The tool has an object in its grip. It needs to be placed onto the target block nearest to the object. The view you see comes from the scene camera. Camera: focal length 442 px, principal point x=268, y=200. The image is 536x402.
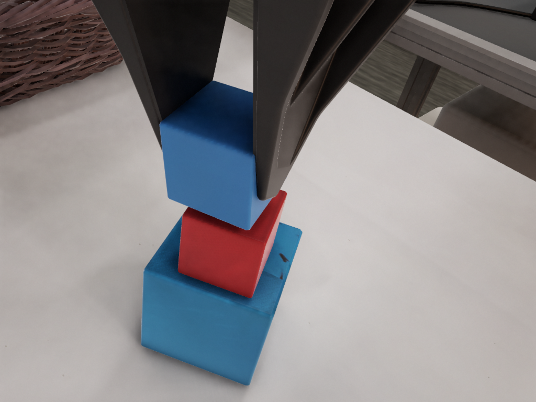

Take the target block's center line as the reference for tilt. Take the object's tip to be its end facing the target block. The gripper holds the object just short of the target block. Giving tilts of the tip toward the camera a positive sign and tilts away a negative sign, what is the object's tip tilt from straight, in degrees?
-4°
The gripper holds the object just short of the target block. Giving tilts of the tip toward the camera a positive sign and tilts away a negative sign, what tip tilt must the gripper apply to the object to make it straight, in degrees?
+4°
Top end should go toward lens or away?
away
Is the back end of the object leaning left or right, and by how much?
Left, 7°
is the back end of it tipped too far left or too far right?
left
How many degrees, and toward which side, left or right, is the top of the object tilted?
7 degrees, left
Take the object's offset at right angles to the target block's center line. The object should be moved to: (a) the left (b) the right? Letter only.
b
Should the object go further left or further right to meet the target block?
right
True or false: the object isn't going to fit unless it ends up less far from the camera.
False
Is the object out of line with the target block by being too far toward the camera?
Yes
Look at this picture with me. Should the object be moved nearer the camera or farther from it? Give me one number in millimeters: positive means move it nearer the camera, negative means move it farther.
-0.9 mm
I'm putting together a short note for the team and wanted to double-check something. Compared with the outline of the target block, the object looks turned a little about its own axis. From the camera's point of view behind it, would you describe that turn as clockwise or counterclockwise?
Clockwise
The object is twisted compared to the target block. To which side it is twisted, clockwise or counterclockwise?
Clockwise
